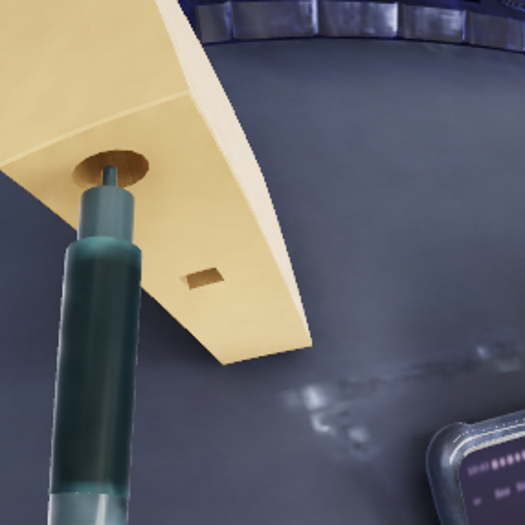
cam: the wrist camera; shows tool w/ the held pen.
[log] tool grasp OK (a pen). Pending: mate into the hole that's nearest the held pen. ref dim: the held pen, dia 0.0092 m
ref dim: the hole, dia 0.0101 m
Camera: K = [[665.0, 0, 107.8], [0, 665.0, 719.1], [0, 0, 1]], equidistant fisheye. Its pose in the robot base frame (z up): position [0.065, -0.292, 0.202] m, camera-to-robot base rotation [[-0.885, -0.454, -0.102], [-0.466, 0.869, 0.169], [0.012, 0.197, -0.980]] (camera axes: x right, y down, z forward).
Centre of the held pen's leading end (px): x=110, y=166
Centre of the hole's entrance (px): x=110, y=171
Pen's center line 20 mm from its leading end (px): x=101, y=295
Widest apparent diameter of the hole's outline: 78 px
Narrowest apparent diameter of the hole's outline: 40 px
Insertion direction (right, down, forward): [-0.18, -0.96, -0.20]
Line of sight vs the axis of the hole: 55°
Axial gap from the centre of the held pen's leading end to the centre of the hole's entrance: 0 mm
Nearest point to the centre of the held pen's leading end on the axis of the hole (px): x=111, y=173
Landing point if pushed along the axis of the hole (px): x=109, y=163

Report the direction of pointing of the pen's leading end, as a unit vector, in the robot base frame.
[0.42, -0.91, 0.02]

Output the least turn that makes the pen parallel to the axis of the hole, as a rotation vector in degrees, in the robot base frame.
[1, 1, 14]

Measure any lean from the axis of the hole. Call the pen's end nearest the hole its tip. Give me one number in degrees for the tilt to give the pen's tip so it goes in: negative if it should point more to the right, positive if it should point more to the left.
+14°

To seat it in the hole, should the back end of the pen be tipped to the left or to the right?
right
